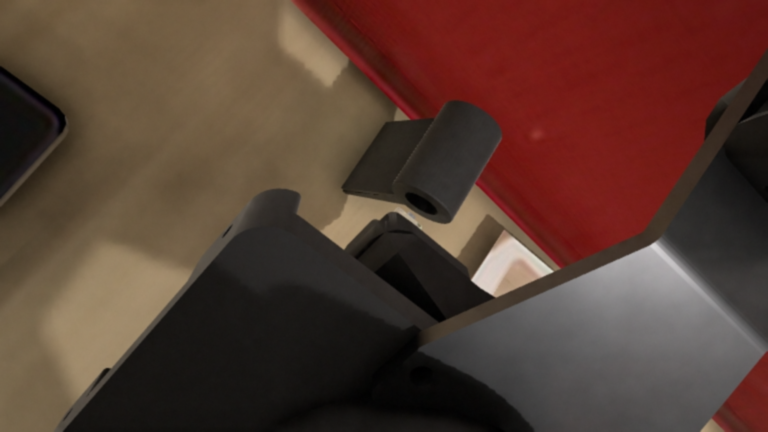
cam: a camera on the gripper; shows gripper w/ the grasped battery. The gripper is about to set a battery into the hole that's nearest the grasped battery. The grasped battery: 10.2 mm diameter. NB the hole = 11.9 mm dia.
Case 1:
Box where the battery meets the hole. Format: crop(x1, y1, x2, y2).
crop(370, 170, 470, 270)
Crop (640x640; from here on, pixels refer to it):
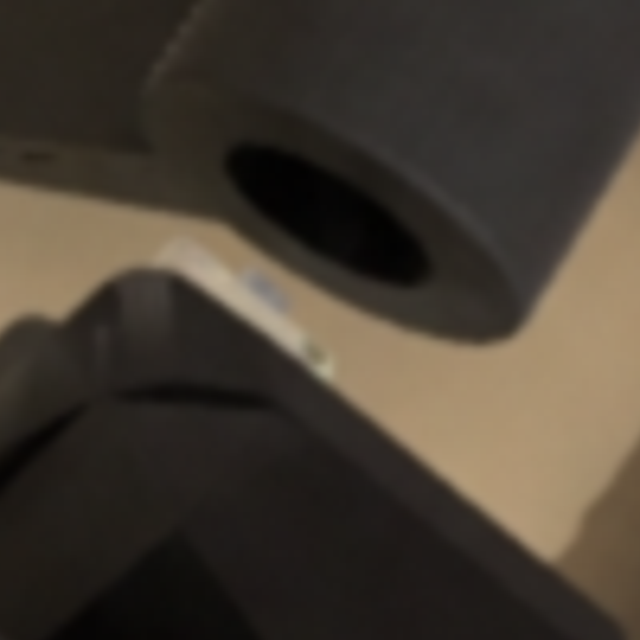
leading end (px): [272, 283]
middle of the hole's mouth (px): [327, 216]
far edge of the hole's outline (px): [307, 248]
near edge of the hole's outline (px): [349, 182]
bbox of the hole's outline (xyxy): [223, 143, 432, 287]
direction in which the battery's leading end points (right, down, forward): [0.64, -0.77, -0.04]
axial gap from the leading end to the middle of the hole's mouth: 3.5 mm
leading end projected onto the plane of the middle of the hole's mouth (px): [307, 227]
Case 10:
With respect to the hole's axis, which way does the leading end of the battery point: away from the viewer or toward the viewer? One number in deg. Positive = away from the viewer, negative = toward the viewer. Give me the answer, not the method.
-18
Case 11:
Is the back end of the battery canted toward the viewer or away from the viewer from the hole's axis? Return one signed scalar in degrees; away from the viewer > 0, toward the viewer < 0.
+18
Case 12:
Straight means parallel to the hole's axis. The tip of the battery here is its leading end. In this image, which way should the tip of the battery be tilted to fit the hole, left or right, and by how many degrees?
Left, 8 degrees
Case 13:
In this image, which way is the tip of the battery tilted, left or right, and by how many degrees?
Right, 8 degrees
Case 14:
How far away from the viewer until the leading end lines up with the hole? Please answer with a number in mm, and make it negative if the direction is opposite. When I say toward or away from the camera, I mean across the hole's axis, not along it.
-3.2
